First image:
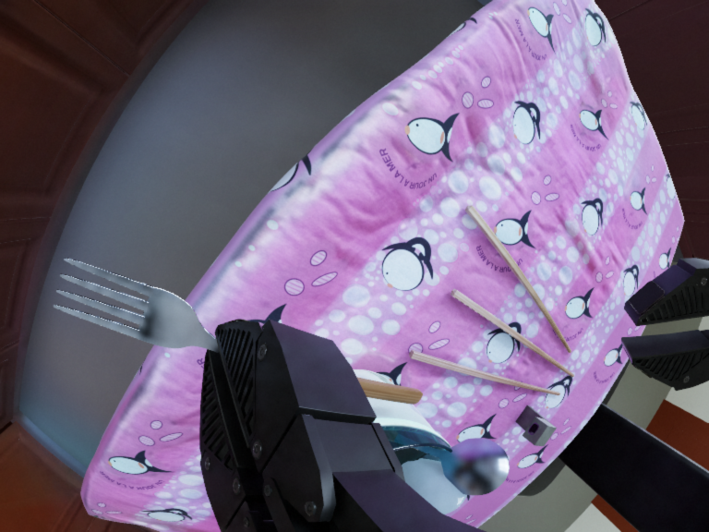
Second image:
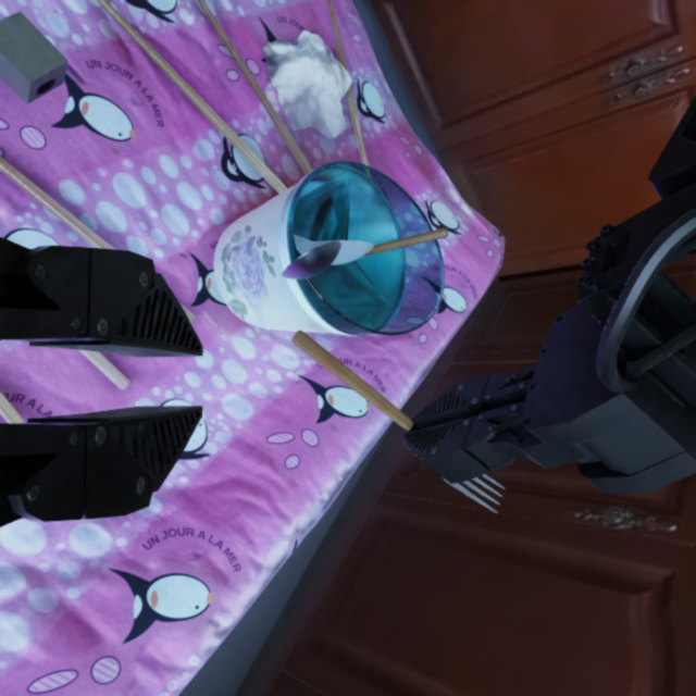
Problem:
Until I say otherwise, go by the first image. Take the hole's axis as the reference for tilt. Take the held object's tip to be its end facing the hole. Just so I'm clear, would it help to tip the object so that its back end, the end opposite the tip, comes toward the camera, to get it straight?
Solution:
No

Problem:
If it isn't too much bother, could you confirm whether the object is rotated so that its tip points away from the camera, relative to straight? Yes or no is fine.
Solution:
Yes

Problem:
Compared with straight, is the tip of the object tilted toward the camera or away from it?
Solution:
The tip is tilted 6° away from the camera.

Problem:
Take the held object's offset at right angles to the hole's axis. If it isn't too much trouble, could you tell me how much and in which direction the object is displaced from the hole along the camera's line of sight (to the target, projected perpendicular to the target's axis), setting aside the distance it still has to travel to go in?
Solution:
2 mm toward the camera

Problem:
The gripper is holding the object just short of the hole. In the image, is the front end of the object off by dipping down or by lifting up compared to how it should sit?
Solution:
up
